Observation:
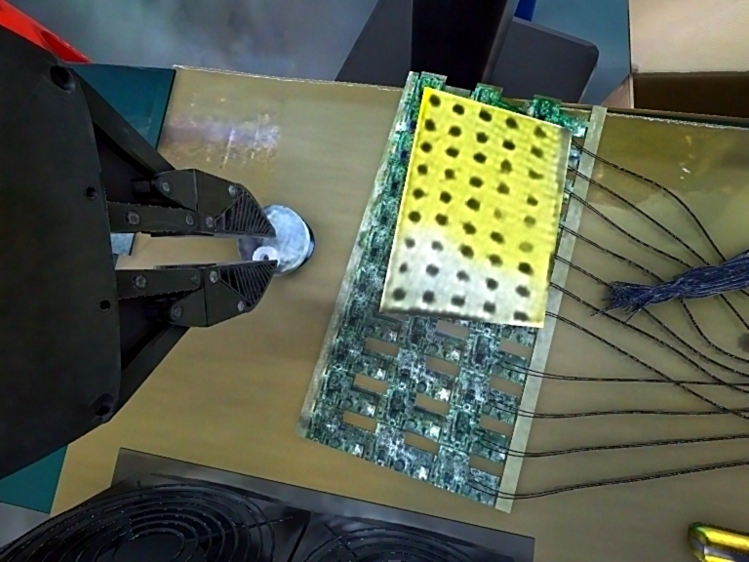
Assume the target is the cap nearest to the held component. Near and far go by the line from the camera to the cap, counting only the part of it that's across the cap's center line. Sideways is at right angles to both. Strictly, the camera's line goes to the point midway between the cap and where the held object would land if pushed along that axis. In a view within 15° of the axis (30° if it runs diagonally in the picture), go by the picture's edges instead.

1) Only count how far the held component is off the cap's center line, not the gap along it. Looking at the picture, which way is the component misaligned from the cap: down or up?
Down

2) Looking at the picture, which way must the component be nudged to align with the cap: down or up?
Up

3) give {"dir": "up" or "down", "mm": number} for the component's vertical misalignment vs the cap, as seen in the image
{"dir": "down", "mm": 12}

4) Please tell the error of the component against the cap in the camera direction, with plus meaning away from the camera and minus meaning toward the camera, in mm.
-8 mm

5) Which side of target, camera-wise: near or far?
Near.
